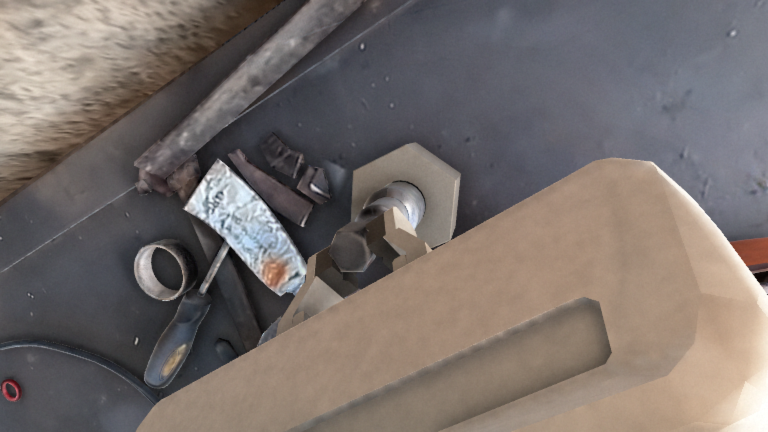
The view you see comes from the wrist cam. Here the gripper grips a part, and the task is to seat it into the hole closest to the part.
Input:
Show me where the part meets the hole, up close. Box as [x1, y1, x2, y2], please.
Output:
[330, 130, 470, 270]
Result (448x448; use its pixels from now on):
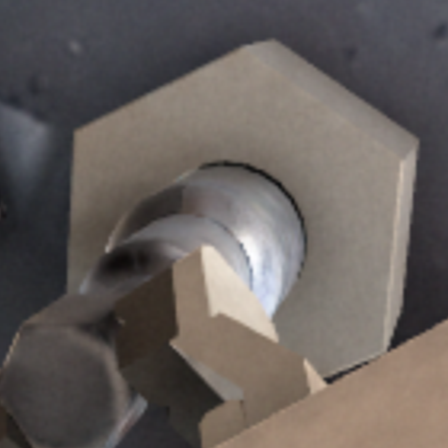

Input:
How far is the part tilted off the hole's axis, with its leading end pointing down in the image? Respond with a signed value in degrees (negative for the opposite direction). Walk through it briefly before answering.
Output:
Leading end at (225, 244)
50 mm back along its center line: (170, 294)
If it were straight, that would be at (166, 296)
The difference has a component of 2.5 px up in the image
At about 5.75 px/mm, that's 2.5 / 5.75 = 0.4 mm
Its tail end leans asin(0.4 / 50) = 0° that way
=> 0
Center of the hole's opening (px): (227, 240)
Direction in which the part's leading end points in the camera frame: [0.22, -0.19, 0.96]
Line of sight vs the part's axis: 15°
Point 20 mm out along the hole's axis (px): (206, 259)
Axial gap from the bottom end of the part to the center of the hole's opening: 3.1 mm
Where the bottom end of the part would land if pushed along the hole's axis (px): (228, 241)
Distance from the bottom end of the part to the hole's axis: 0.3 mm
